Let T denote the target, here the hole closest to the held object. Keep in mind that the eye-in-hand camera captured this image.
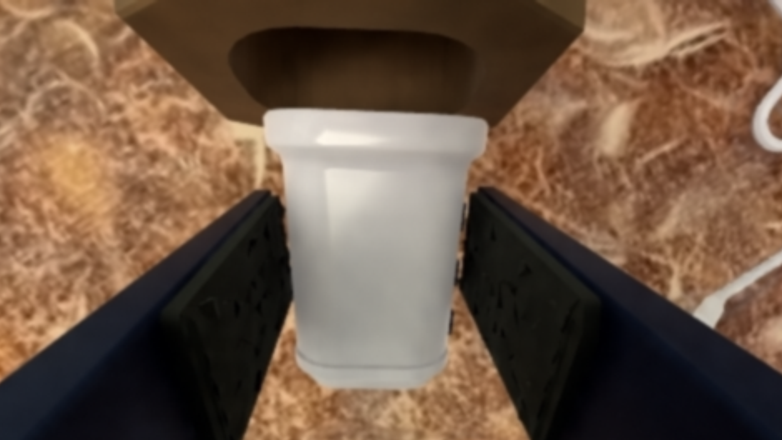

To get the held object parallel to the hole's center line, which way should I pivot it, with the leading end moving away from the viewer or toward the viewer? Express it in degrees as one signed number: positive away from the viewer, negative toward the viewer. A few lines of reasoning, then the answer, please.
If it were straight, the held object would be seen about 70° from end-on
It's seen about 87° from end-on
Its tail end leans 87 - 70 = 17° away from the viewer, so its leading end points toward the viewer
=> 17

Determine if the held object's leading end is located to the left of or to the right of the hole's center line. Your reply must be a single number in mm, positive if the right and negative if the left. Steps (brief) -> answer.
Leading end at [377, 118], hole at [360, 88]
Gap along the axis ≈ 5.0 mm
Pushed straight in, it lands at [377, 92]
Its miss has a component of 17.3 px to the right
Scale that way ≈ 4.96 px/mm
Offset = 17.3 / 4.96 = 3.5 mm
=> 3.5

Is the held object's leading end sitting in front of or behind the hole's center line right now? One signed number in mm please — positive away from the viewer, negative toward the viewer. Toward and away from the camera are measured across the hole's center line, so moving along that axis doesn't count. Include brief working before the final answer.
Leading end at [377, 118], hole at [360, 88]
Gap along the axis ≈ 5.0 mm
Pushed straight in, it lands at [377, 92]
Its miss has a component of 3.6 px away from the viewer
Scale that way ≈ 2.25 px/mm
Offset = 3.6 / 2.25 = 1.6 mm
=> 1.6
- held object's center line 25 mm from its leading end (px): [374, 238]
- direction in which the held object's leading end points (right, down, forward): [0.04, -0.92, -0.39]
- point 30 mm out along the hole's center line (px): [359, 240]
